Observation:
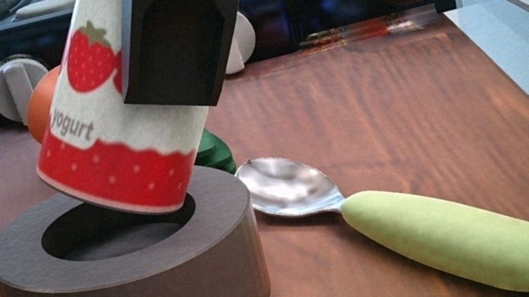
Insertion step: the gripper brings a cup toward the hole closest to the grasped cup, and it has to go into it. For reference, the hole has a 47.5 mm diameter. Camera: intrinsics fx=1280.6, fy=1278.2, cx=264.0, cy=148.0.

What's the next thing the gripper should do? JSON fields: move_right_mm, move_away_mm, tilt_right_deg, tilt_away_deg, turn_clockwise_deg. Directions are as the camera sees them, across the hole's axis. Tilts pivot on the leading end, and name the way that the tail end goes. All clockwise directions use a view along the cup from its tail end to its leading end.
{"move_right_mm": 0.0, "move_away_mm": -0.4, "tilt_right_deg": -28, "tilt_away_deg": -5, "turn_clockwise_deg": 0}
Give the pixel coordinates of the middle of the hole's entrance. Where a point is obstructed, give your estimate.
(118,221)
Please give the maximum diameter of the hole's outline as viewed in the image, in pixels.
159 px
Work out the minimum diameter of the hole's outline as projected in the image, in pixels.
63 px
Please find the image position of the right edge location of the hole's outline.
(194,200)
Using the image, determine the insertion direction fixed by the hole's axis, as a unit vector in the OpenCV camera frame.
[0.20, 0.91, 0.37]
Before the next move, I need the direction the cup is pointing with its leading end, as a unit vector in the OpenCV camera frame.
[-0.26, 0.94, 0.20]
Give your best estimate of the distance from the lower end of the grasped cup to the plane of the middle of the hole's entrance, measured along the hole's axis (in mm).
11.0 mm
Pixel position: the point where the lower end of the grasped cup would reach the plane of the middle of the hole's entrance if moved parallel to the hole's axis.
(118,221)
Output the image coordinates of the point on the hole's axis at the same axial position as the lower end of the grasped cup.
(109,189)
